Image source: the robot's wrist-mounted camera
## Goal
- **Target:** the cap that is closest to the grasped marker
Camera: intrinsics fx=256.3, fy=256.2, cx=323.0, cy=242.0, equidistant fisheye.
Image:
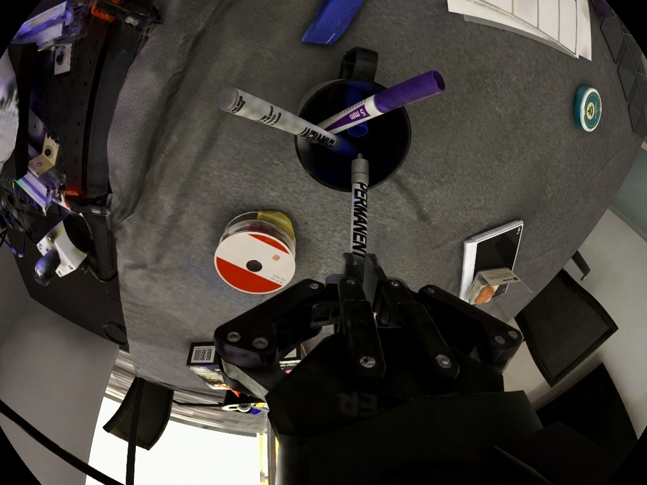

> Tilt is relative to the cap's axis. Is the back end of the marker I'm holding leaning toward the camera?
No.
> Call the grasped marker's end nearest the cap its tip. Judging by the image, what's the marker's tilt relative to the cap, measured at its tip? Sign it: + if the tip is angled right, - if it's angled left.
5°
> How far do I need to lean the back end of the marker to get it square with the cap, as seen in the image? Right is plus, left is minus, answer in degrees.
5°
